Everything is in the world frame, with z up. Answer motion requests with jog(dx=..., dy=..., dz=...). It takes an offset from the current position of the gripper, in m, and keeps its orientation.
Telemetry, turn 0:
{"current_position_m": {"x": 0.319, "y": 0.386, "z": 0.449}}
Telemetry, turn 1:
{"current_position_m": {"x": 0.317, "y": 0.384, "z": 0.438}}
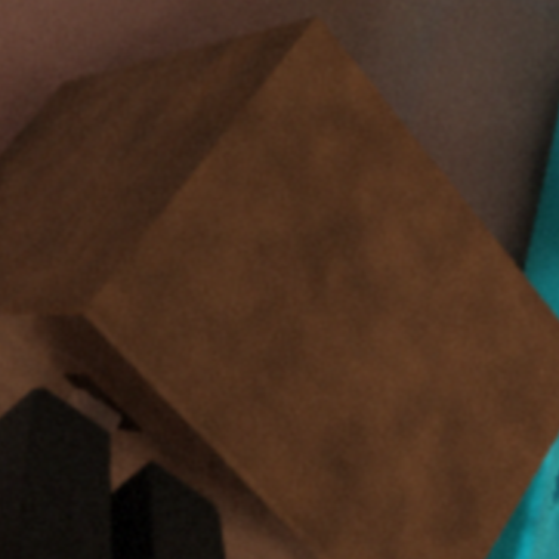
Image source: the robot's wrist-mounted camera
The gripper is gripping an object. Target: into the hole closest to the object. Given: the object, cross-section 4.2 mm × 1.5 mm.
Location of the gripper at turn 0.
{"x": 0.319, "y": 0.386, "z": 0.449}
